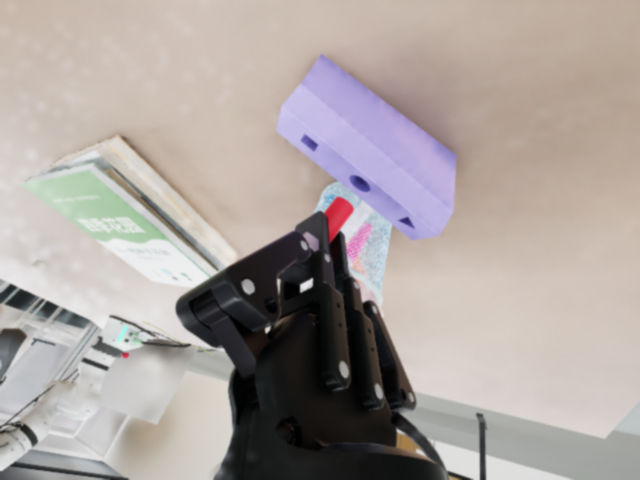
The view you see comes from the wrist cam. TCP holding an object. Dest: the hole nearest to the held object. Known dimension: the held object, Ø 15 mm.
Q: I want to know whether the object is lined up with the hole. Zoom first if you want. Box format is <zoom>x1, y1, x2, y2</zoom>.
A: <zoom>300, 140, 400, 240</zoom>
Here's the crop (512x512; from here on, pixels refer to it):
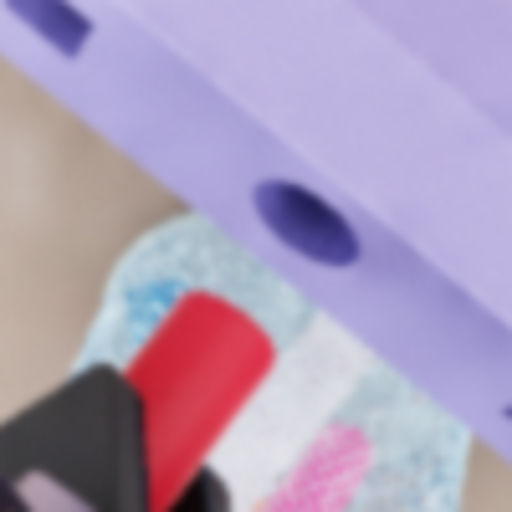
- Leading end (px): (232, 323)
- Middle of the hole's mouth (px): (305, 224)
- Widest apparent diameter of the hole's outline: 124 px
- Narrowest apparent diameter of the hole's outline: 57 px
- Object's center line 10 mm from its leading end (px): (187, 383)
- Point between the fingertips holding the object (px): (102, 463)
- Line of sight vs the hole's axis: 63°
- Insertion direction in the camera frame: [0.56, -0.79, 0.24]
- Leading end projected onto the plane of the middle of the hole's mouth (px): (307, 218)
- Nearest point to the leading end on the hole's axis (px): (232, 328)
